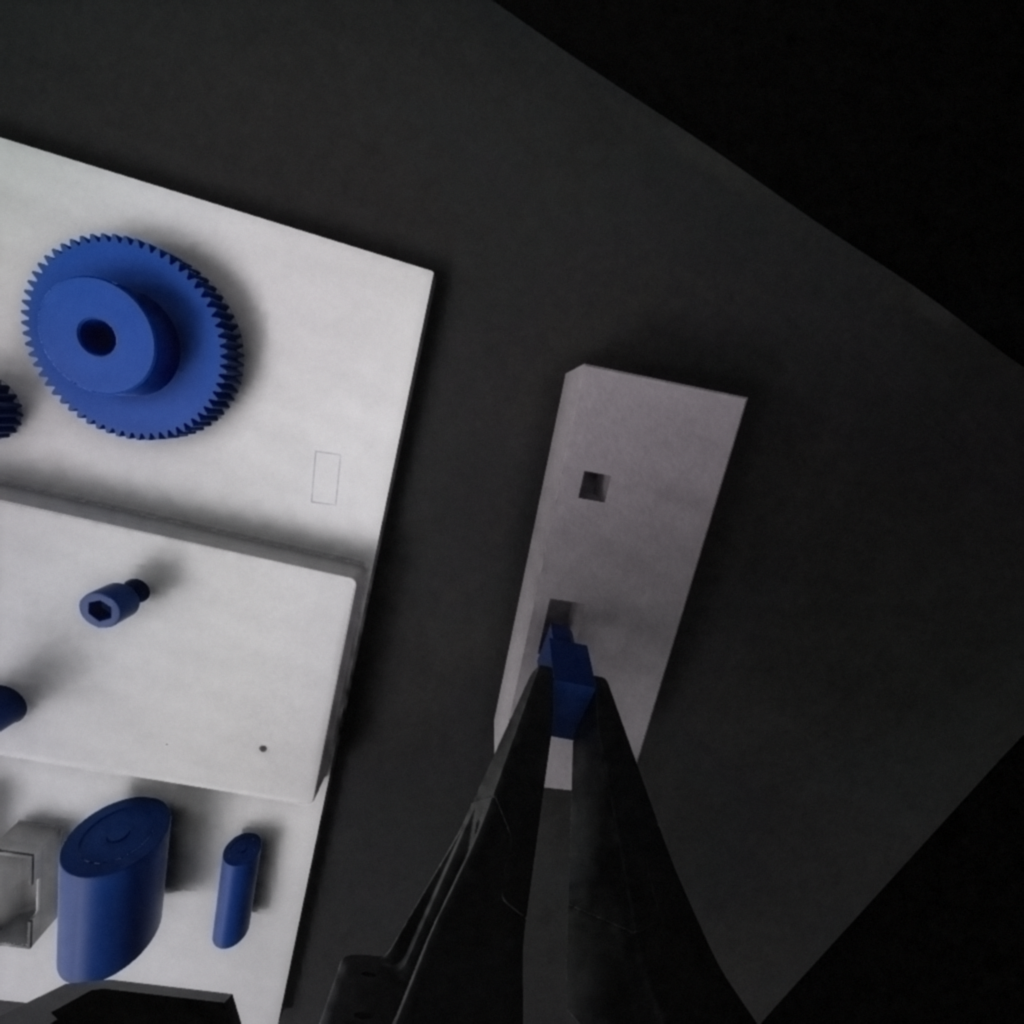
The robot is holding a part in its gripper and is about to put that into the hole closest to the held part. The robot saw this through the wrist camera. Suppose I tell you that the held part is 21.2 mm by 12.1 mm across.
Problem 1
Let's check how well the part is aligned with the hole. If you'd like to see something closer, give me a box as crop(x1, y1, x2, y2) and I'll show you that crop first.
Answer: crop(500, 570, 710, 780)
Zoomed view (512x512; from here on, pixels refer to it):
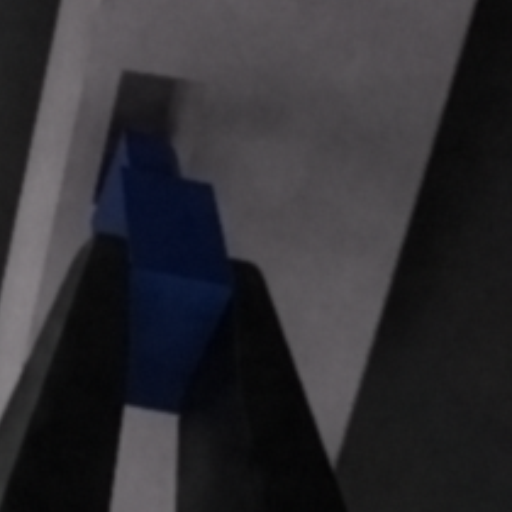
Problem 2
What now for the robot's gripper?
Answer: Swing the part's rear end 6.0 deg right and 9.2 deg to the near side, pivoting on its leading end. Twist it 3.3 deg counterclockwise, as seen from its rear end. Move the part 3.5 mm right. Then push it straight in.
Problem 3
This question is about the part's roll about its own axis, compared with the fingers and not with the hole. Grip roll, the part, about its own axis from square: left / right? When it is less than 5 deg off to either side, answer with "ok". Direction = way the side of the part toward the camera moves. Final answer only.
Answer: ok
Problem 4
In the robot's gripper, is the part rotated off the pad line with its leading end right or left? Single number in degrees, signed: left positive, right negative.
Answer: 0.0
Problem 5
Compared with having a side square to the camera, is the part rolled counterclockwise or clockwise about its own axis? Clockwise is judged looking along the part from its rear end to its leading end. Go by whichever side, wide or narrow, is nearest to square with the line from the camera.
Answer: clockwise
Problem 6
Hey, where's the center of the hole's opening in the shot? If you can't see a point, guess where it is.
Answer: (149, 144)
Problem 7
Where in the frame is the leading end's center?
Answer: (134, 181)
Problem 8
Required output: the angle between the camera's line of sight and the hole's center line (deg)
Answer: 30.6 deg
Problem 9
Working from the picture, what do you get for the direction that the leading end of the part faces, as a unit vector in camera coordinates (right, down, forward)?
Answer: [0.00, -0.41, 0.91]
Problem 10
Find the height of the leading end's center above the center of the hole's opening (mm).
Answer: 8.3 mm
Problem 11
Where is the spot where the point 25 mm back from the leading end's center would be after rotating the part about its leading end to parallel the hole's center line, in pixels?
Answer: (168, 300)
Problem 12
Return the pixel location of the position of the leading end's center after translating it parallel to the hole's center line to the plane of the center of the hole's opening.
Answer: (126, 150)
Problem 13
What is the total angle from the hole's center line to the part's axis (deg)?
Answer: 10.9 deg
